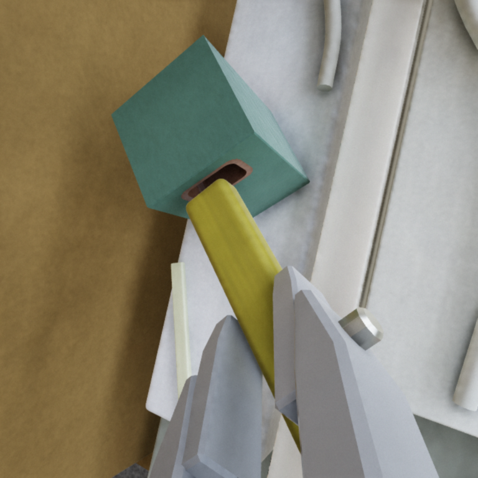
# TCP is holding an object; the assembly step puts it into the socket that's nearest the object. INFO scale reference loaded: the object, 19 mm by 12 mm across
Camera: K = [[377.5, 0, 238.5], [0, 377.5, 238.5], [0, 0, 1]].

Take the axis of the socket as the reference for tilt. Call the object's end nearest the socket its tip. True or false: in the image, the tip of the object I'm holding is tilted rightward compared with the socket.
False

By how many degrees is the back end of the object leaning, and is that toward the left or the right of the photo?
3°, toward the right.

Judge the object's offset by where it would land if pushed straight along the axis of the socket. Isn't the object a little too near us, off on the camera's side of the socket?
Yes

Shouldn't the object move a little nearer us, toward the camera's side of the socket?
No

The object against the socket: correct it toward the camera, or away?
away

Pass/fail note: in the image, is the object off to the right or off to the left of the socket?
Off to the left

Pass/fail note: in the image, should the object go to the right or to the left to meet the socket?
To the right

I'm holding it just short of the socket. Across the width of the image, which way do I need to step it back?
To the right.

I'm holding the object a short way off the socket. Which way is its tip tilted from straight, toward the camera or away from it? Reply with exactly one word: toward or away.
away

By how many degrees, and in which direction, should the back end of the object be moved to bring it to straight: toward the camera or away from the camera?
11°, away from the camera

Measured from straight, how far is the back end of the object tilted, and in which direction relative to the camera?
11°, toward the camera

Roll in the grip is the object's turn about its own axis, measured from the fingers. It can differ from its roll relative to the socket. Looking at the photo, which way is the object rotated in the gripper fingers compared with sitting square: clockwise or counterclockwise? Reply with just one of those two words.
clockwise
